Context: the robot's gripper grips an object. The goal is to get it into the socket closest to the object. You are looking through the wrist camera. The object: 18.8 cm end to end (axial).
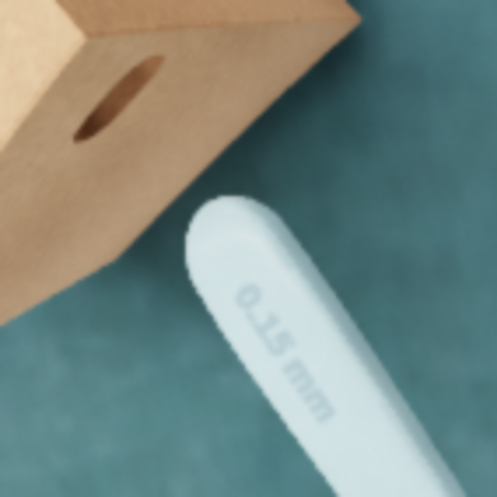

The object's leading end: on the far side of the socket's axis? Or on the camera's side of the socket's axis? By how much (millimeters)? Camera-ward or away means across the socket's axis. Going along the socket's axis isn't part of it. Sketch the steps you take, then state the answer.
Leading end at (206, 203), socket at (118, 99)
Gap along the axis ≈ 16.4 mm
Pushed straight in, it lands at (128, 110)
Its miss has a component of 15.7 px away from the camera
Scale that way ≈ 2.2 px/mm
Offset = 15.7 / 2.2 = 7.1 mm
Answer: 7.1 mm to the far side
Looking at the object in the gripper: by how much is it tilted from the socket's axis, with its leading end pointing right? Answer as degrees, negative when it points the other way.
7
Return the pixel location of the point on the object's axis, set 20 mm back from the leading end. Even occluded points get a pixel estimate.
(290, 333)
